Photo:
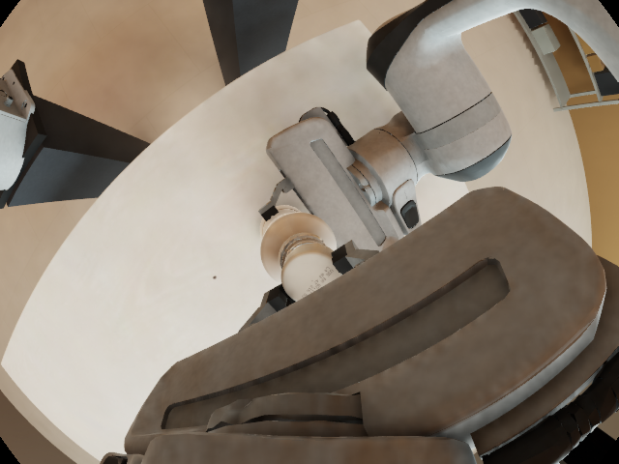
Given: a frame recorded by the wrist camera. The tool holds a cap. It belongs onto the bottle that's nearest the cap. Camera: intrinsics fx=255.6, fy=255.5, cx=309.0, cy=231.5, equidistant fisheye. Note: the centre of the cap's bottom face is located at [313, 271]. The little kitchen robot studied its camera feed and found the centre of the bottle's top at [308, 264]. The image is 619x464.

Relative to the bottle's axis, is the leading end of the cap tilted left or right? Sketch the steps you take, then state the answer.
Leading end at [313, 271]
10 mm back along its center line: [312, 278]
If it were straight, that would be at [316, 276]
The difference has a component of 4.2 px left
At about 1.62 px/mm, that's 4.2 / 1.62 = 2.6 mm
Its back end leans asin(2.6 / 10) = 15° that way, so its leading end points right
So: right
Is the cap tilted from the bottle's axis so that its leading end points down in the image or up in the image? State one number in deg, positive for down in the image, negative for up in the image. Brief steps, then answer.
Leading end at [313, 271]
10 mm back along its center line: [312, 278]
If it were straight, that would be at [316, 276]
The difference has a component of 2.1 px down in the image
At about 1.55 px/mm, that's 2.1 / 1.55 = 1.4 mm
Its back end leans asin(1.4 / 10) = 8° that way, so its leading end points up in the image
So: -8
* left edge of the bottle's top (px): [284, 265]
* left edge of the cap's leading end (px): [283, 269]
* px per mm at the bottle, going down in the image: 1.4
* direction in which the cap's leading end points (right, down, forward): [0.07, -0.29, 0.95]
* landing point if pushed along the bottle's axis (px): [307, 263]
